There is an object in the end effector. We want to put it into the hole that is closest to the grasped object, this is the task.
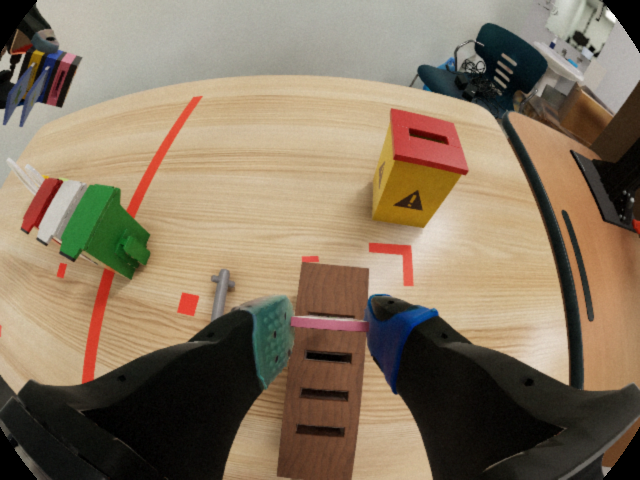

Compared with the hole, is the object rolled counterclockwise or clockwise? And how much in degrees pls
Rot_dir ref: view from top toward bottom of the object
1 degree counterclockwise

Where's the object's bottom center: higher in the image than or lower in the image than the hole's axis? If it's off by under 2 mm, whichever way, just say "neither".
neither

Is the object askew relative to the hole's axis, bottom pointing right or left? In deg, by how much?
4 degrees right

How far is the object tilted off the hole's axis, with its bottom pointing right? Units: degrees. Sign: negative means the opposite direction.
4

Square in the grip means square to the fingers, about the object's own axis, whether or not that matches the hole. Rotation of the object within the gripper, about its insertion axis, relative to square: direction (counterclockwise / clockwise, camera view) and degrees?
clockwise, 6°

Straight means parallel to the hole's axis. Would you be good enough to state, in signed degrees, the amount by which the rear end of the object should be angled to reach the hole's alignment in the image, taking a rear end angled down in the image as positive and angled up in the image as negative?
-10°

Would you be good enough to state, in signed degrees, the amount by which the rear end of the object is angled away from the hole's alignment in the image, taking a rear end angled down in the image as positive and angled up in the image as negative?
+10°

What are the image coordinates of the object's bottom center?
x=330, y=319

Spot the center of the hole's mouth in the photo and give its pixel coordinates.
x=331, y=319

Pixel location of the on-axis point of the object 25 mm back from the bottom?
x=330, y=320

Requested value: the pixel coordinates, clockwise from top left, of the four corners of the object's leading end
x=310, y=315, x=351, y=318, x=351, y=323, x=309, y=320

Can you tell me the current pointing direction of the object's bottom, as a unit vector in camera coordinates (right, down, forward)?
[0.05, 0.28, 0.96]

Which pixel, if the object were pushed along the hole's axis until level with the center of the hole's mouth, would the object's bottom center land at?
x=330, y=319

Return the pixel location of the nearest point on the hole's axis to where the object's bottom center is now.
x=331, y=318

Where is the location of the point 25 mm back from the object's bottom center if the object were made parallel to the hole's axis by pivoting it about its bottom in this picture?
x=334, y=312
